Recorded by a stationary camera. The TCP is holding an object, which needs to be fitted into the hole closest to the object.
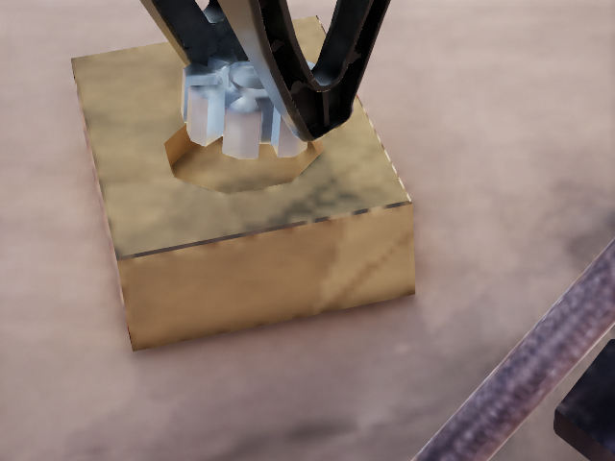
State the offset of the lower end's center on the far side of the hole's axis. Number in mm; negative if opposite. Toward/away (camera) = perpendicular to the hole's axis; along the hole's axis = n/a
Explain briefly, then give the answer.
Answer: Lower end at x=253, y=125, hole at x=243, y=146
Gap along the axis ≈ 10.4 mm
Pushed straight in, it lands at x=256, y=164
Its miss has a component of 19.0 px nearer to the camera
Scale that way ≈ 2.44 px/mm
Offset = 19.0 / 2.44 = 7.8 mm
Final answer: -7.8
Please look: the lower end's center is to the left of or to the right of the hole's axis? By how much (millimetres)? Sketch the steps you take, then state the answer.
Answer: Lower end at x=253, y=125, hole at x=243, y=146
Gap along the axis ≈ 10.4 mm
Pushed straight in, it lands at x=256, y=164
Its miss has a component of 11.4 px to the right
Scale that way ≈ 4.37 px/mm
Offset = 11.4 / 4.37 = 2.6 mm
Final answer: 2.6 mm right
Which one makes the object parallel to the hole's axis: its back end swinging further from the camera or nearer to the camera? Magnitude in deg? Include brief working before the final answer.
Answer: Lower end at x=253, y=125
10 mm back along its center line: x=255, y=85
If it were straight, that would be at x=249, y=87
The difference has a component of 1.8 px further from the camera
At about 2.39 px/mm, that's 1.8 / 2.39 = 0.8 mm
Its back end leans asin(0.8 / 10) = 5° that way, so its lower end points nearer to the camera
Final answer: 5° nearer
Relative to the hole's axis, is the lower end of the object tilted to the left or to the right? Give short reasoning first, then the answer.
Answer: Lower end at x=253, y=125
10 mm back along its center line: x=255, y=85
If it were straight, that would be at x=249, y=87
The difference has a component of 7.0 px to the right
At about 4.56 px/mm, that's 7.0 / 4.56 = 1.5 mm
Its back end leans asin(1.5 / 10) = 9° that way, so its lower end points to the left
Final answer: left
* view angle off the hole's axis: 56°
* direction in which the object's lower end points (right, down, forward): [-0.08, 0.85, 0.53]
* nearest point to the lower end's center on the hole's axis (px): x=239, y=108
